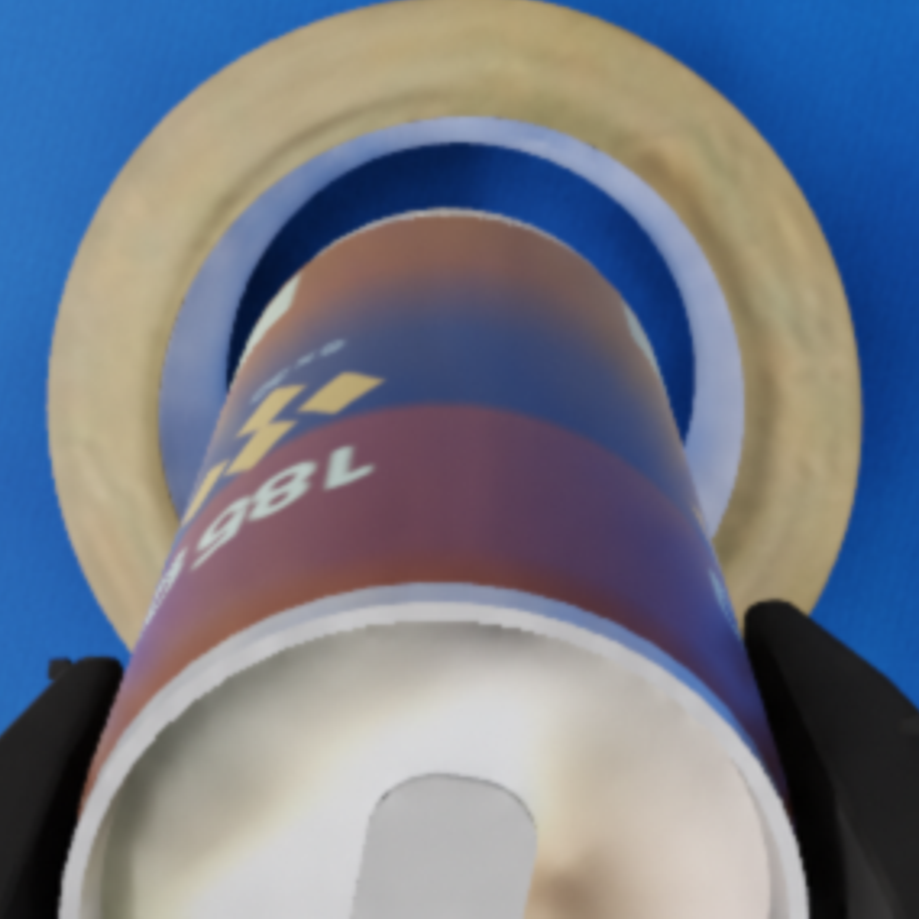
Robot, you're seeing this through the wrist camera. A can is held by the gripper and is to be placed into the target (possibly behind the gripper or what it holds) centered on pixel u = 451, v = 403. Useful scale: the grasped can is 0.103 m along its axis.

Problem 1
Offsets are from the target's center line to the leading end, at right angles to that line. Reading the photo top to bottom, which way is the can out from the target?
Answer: Toward the top
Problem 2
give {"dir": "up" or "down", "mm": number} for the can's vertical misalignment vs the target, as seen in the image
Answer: {"dir": "up", "mm": 1}
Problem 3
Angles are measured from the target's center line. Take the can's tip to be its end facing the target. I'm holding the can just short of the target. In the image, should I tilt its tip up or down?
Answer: Down
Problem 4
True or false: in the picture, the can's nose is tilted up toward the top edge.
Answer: True
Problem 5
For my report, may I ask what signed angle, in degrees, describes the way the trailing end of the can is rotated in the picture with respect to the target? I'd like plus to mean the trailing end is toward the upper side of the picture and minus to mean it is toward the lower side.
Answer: -16°
